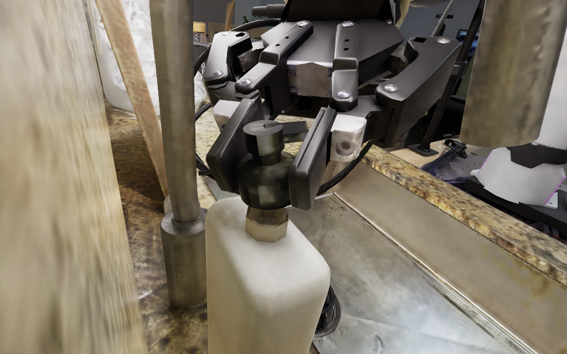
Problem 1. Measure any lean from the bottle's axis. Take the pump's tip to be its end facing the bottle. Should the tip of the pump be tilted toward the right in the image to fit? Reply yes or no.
no

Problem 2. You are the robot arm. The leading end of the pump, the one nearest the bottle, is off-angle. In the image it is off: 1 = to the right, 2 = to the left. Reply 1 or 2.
1

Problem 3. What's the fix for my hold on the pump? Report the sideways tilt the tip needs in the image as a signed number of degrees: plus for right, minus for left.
-10°

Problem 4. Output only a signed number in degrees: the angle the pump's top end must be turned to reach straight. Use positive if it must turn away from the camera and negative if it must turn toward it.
6

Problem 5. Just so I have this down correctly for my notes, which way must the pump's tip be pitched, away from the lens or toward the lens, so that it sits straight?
Toward

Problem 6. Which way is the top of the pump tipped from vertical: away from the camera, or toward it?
toward
